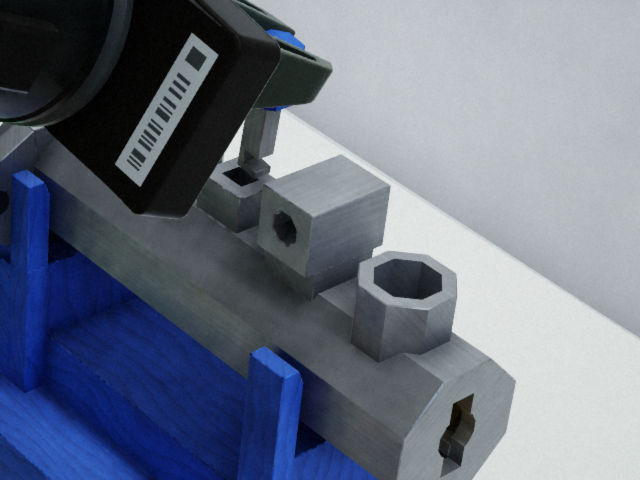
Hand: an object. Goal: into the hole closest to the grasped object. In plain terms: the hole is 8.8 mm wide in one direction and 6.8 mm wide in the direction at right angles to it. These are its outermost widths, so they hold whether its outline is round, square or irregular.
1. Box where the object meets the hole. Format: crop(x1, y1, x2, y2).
crop(180, 50, 340, 210)
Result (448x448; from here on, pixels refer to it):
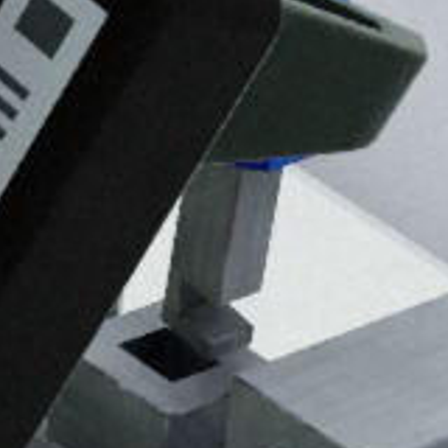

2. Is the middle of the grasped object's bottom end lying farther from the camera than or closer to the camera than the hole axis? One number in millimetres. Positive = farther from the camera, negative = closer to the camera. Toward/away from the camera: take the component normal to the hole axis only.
-0.2

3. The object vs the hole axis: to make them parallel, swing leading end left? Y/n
no

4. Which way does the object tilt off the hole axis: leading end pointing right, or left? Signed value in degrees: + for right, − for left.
-4

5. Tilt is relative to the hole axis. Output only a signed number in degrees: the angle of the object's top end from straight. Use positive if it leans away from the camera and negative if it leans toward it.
-7

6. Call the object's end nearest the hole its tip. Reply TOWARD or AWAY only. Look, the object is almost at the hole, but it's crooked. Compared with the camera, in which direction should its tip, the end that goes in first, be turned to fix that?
TOWARD
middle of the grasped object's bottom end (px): (205, 332)
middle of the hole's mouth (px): (169, 354)
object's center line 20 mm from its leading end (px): (233, 173)
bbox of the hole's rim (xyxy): [115, 326, 223, 383]
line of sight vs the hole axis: 59°
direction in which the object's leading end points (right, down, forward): [-0.16, 0.76, 0.63]
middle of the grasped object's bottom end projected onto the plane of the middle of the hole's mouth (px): (203, 358)
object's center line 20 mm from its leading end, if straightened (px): (222, 159)
